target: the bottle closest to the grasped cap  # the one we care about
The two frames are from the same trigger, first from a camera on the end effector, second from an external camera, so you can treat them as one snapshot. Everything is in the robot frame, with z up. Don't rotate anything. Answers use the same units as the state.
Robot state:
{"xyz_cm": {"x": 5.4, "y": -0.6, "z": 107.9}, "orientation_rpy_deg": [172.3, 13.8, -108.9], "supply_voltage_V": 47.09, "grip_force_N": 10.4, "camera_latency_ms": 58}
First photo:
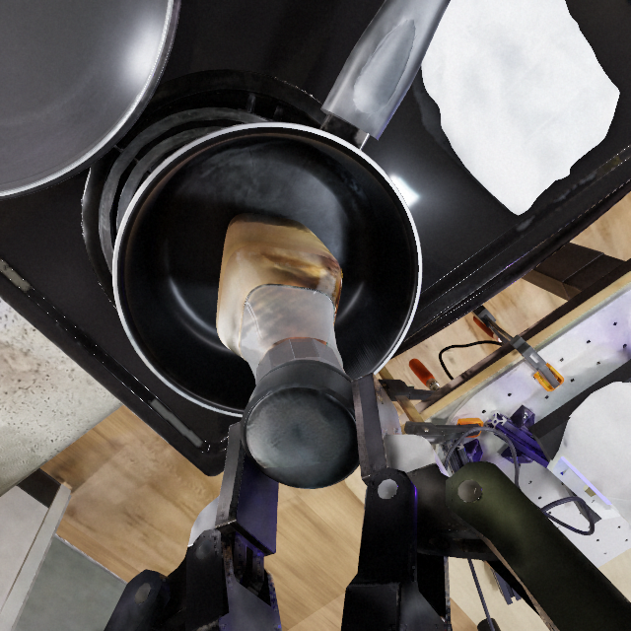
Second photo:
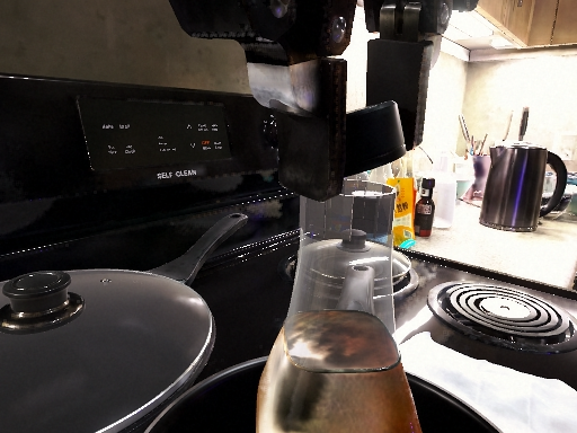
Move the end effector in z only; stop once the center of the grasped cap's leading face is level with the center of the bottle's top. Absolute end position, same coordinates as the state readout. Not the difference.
{"x": 5.4, "y": -0.6, "z": 107.3}
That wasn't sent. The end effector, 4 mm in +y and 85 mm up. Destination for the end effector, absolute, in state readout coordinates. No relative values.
{"x": 5.4, "y": -0.2, "z": 116.4}
